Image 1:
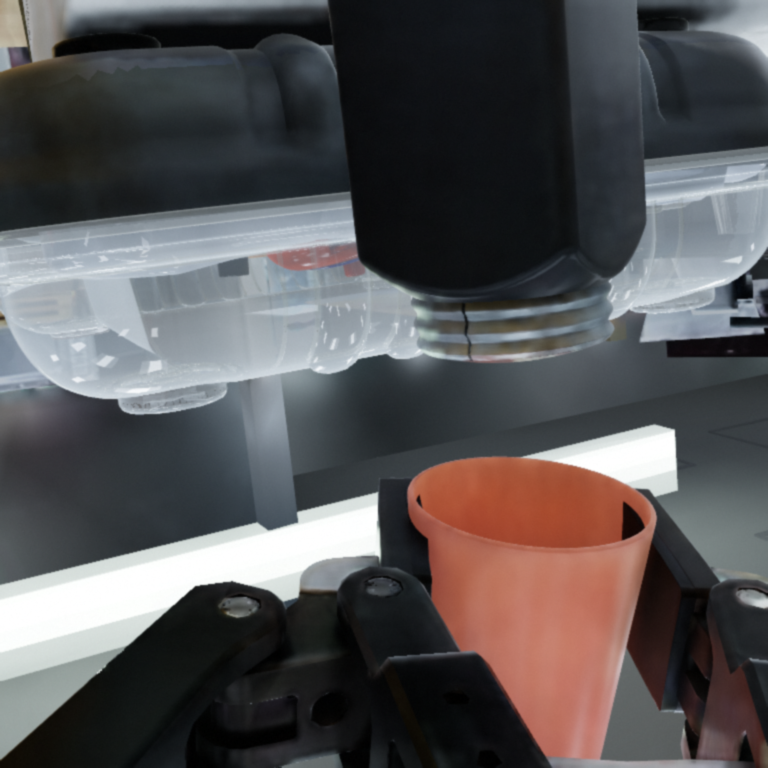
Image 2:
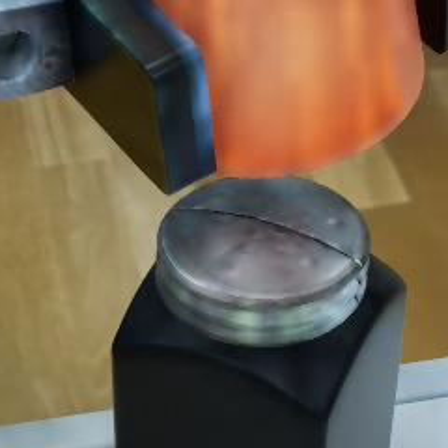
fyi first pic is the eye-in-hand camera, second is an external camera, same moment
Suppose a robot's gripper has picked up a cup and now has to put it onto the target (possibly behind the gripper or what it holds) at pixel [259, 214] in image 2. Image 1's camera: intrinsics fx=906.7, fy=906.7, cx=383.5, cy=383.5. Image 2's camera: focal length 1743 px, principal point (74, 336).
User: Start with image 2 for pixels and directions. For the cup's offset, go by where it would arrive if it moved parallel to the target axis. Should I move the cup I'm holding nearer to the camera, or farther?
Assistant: I should move it farther.
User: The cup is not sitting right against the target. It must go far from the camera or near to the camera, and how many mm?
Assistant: Far from the camera, by 1.1 mm.
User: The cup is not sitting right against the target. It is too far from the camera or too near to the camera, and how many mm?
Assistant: Too near to the camera, by 1.1 mm.
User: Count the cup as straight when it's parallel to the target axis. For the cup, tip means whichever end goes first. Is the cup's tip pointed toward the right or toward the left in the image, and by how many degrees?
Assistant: Toward the right, 5°
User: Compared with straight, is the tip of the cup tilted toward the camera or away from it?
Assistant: The tip is tilted 7° away from the camera.
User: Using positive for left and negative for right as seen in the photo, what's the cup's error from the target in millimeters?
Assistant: -1.5 mm
